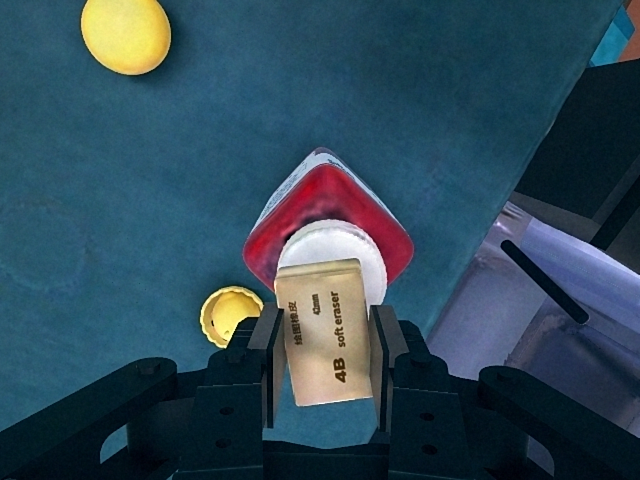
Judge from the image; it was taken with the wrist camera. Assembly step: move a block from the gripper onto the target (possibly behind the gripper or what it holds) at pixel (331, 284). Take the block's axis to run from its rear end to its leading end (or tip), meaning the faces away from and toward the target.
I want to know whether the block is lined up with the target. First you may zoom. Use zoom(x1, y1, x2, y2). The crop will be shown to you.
zoom(170, 130, 460, 420)
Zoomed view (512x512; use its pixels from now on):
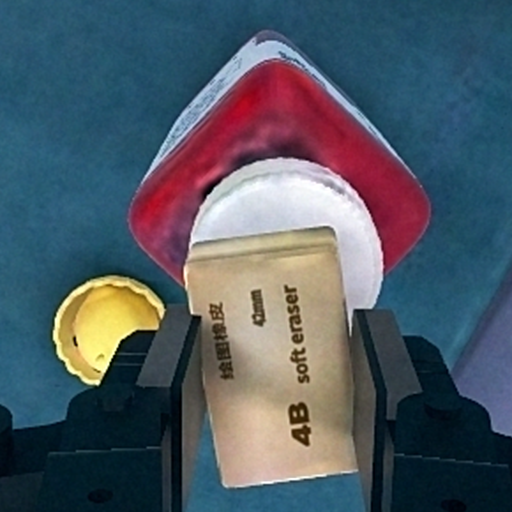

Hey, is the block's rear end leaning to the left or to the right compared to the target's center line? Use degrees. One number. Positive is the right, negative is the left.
-1.6

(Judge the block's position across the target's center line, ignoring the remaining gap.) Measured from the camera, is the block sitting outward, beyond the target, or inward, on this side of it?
Outward

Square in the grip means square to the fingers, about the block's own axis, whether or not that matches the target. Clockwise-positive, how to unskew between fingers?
+9.2°

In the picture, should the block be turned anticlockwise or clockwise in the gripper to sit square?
clockwise
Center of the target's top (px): (285, 272)
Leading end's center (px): (278, 343)
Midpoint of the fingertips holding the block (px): (278, 372)
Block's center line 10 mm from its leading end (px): (278, 366)
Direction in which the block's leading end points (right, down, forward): [0.02, -0.24, 0.97]
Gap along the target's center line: 12.8 mm
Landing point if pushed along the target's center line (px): (276, 317)
